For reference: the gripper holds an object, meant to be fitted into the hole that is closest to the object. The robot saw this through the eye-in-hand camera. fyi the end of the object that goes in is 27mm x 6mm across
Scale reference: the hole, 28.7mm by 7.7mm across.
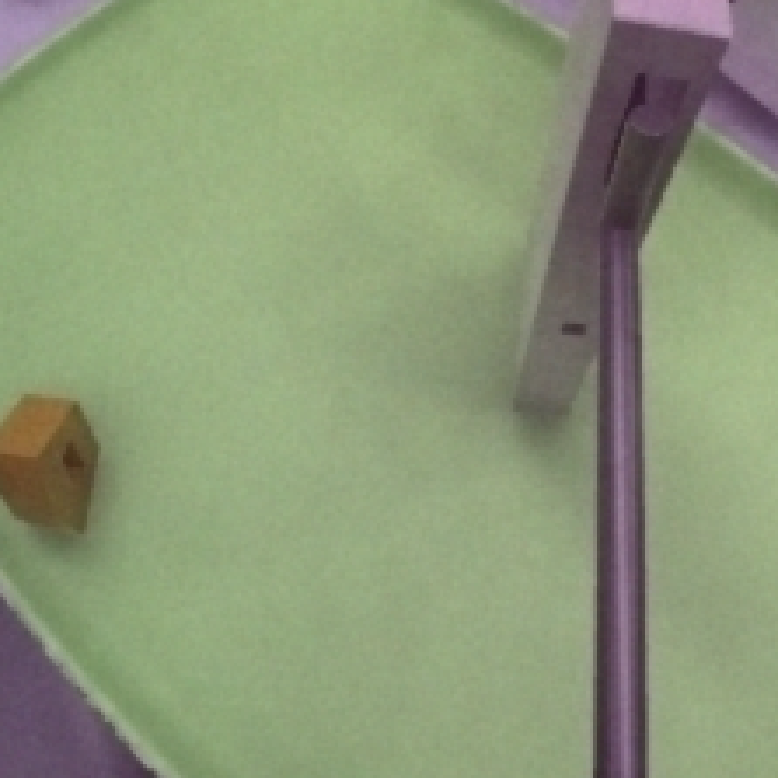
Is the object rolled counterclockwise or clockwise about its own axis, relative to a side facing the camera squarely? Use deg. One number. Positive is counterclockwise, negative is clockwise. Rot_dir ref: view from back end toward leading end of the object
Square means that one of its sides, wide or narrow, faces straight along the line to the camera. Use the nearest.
-12
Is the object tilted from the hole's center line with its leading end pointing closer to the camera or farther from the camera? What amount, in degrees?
5° farther
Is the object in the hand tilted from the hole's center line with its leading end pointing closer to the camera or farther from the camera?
Farther
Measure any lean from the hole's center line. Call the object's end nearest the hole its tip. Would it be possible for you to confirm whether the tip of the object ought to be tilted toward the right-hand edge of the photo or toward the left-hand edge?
It ought to be tilted toward the right-hand edge.
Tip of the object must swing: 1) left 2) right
2
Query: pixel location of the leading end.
x=631, y=168
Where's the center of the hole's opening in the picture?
x=641, y=139
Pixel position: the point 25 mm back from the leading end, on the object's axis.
x=634, y=307
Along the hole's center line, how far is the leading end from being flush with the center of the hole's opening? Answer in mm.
5.8 mm
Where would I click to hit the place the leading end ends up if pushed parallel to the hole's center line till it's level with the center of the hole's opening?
x=631, y=139
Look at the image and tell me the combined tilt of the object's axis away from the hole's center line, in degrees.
5
